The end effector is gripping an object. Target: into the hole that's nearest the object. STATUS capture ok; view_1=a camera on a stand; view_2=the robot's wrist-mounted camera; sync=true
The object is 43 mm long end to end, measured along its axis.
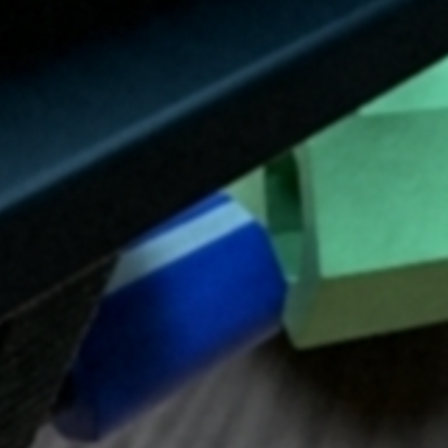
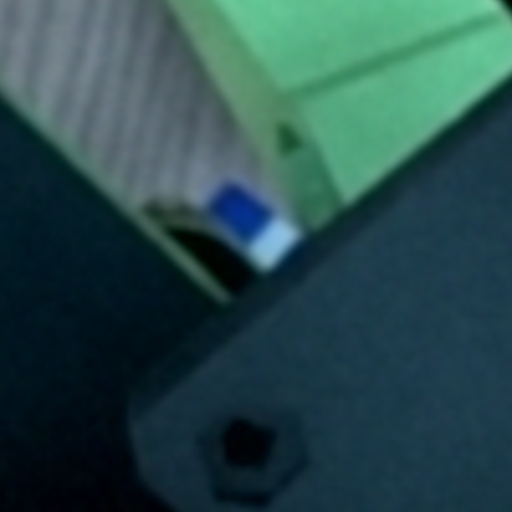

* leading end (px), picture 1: x=238, y=262
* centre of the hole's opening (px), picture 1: x=282, y=203
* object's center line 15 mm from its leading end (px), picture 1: x=119, y=327
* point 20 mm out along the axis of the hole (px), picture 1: x=98, y=226
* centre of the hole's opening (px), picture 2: x=305, y=182
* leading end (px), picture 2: x=272, y=220
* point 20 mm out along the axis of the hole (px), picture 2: x=174, y=237
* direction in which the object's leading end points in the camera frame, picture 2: [0.65, -0.74, 0.17]
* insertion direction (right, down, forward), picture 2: [0.89, -0.37, 0.26]
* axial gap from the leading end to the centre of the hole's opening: 5.4 mm
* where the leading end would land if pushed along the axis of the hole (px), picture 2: x=305, y=206
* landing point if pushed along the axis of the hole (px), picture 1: x=285, y=255

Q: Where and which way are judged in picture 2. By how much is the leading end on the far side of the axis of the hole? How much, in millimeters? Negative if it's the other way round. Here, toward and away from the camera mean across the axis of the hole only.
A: 5.3

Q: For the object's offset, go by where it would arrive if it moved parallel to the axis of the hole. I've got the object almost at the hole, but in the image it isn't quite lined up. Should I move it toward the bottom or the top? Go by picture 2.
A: top

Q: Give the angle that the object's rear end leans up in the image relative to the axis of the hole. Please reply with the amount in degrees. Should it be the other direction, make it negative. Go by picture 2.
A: -25

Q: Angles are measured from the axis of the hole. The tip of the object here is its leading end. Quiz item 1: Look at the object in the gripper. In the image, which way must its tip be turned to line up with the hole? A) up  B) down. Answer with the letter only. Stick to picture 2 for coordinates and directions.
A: B

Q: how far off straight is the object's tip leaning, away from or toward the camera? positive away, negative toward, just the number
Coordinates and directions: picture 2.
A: -4°
